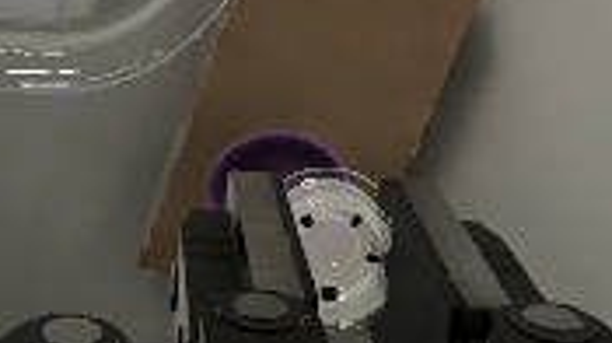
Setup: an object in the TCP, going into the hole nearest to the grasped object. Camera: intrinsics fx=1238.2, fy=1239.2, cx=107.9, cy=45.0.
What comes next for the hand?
Tilt the object's rear end 6° to the far side, pivoting on its leading end. Move the object 6.2 mm left and 5.4 mm to the far side. Then slide it straight in.
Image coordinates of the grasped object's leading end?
(325, 233)
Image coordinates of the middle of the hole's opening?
(277, 198)
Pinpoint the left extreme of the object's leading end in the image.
(254, 241)
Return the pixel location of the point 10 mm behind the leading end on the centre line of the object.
(331, 259)
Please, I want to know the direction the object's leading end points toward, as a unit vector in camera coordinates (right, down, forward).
[0.09, -0.19, 0.98]
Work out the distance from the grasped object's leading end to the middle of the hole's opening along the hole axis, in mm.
24.5
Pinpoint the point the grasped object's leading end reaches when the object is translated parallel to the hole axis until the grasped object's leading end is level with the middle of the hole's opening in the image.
(313, 162)
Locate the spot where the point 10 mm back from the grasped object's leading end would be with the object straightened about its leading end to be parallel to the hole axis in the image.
(331, 268)
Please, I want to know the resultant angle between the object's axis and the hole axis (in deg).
7
